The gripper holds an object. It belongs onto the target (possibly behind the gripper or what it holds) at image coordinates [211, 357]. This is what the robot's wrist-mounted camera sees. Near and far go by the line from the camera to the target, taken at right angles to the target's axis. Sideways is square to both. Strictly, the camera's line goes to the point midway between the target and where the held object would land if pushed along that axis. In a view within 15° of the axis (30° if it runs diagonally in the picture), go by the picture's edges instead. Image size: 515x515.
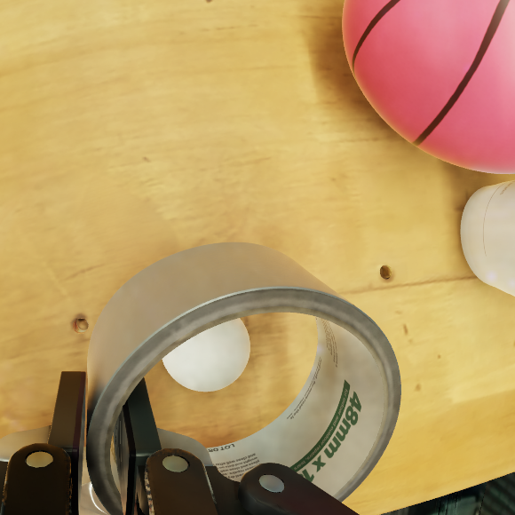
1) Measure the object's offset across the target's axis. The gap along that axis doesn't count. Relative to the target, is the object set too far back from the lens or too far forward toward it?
Too far forward toward the lens, 3 mm.
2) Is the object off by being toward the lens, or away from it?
Toward the lens, 3 mm.
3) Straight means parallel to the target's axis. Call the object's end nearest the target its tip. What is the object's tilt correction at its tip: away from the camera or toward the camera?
The tip needs 15° away from the camera.
